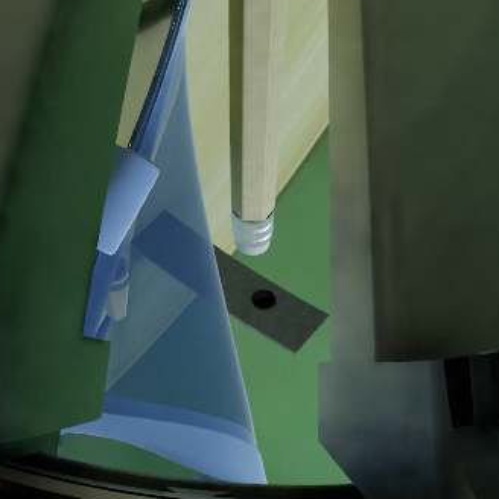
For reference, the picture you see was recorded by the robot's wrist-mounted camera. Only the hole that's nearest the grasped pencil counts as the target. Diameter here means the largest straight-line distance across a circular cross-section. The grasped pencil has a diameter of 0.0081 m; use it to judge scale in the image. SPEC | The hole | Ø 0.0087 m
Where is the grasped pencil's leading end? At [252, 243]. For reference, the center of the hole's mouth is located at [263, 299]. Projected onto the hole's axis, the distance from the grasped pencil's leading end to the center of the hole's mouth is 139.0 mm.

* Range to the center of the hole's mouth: 30.4 cm
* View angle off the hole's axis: 5.8 degrees
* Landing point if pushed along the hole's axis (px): [262, 300]
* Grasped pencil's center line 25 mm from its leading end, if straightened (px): [248, 221]
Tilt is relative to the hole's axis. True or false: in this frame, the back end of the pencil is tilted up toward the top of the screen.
True
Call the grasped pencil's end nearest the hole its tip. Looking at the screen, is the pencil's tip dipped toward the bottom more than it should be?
Yes
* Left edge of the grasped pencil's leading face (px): [234, 242]
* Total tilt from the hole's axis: 15.8 degrees
